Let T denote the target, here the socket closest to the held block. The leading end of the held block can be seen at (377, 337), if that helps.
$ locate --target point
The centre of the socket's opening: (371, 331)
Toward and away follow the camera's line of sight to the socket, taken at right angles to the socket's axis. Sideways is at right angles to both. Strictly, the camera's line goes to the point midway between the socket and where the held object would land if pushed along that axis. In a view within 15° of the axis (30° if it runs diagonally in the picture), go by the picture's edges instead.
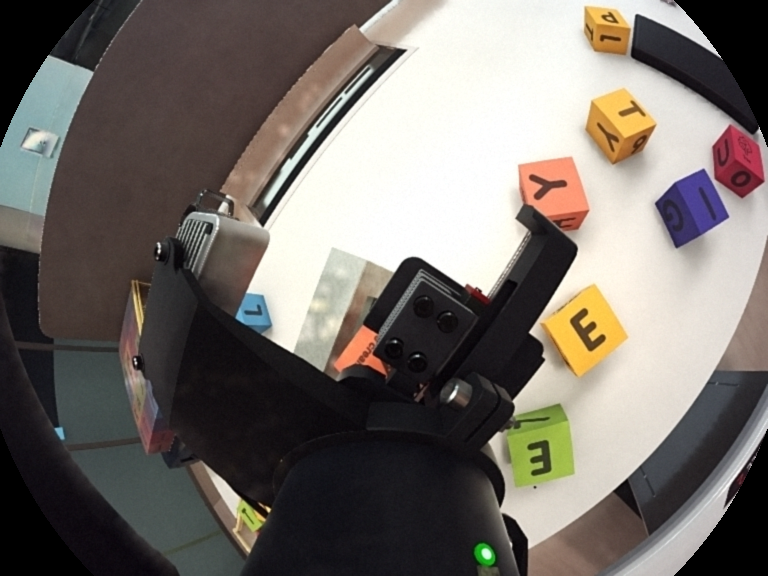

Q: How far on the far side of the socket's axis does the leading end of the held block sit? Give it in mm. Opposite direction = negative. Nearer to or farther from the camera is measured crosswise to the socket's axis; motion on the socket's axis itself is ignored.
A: -21.1

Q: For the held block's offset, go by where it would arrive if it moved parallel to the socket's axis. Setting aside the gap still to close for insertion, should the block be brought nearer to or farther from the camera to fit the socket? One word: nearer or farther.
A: farther

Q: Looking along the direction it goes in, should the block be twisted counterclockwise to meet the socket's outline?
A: Yes.

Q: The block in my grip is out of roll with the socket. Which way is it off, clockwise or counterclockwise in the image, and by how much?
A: Clockwise, by 5°.

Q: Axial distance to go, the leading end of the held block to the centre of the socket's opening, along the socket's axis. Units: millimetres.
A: 15.6 mm

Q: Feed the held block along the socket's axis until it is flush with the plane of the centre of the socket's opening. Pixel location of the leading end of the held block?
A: (358, 327)

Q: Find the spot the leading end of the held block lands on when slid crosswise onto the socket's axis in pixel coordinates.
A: (389, 340)

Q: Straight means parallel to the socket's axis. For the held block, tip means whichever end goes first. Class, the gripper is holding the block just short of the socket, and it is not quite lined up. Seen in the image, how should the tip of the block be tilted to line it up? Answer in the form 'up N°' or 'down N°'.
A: down 14°

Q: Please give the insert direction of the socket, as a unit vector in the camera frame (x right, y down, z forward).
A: [-0.82, -0.35, 0.46]

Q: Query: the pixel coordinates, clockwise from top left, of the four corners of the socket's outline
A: (367, 295), (398, 302), (375, 358), (340, 364)

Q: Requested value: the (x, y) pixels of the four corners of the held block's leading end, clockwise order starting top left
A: (382, 298), (414, 312), (373, 365), (333, 365)

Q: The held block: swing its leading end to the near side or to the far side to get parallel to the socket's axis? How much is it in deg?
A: Near side, 2°

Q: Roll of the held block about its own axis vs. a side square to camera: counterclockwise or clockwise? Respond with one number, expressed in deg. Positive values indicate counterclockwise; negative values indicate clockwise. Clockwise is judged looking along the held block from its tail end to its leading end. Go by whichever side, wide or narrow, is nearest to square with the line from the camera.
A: 15

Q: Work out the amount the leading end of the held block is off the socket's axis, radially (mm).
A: 21.1 mm
